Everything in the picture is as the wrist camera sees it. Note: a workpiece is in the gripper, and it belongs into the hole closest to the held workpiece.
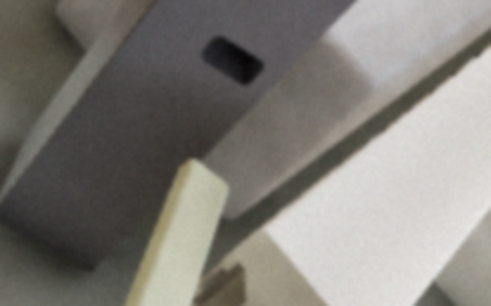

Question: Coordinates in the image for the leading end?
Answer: [205, 175]

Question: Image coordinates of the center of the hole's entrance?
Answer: [232, 60]

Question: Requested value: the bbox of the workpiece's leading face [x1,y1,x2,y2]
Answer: [178, 154, 232, 195]

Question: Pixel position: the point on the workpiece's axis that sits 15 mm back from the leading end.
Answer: [178, 248]

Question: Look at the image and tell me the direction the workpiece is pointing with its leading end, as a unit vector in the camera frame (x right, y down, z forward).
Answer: [0.30, -0.61, 0.73]

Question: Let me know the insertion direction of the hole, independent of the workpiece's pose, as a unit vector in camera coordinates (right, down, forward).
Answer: [0.20, -0.60, 0.78]

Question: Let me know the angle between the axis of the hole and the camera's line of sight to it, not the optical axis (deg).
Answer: 37

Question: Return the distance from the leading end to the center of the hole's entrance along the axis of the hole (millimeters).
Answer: 21

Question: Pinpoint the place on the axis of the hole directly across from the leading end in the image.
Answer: [214, 144]

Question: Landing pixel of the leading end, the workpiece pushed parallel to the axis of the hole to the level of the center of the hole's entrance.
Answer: [223, 90]

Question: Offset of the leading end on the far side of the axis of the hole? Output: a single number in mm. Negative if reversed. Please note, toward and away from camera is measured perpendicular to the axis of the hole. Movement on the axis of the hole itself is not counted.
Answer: 7

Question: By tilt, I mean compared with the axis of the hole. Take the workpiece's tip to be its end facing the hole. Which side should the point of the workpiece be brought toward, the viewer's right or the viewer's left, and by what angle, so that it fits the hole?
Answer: The viewer's left, 6°

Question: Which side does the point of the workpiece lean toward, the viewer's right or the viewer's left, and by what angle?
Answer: The viewer's right, 6°

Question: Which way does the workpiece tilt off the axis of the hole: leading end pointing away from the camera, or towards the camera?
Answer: Towards

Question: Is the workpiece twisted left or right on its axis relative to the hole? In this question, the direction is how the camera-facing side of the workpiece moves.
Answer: Right

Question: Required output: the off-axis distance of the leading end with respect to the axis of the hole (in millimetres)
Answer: 7
